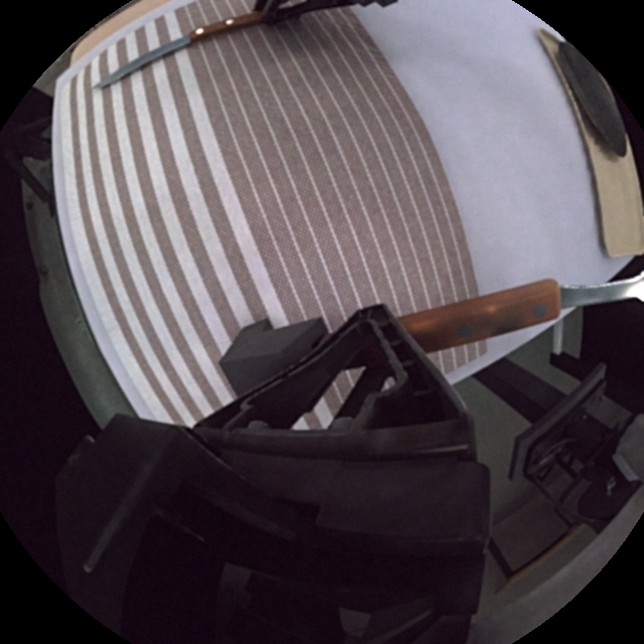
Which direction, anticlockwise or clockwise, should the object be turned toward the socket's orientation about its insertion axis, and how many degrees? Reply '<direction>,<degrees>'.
clockwise,12
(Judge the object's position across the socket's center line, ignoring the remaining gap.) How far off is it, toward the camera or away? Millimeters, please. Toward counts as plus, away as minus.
+1.7 mm
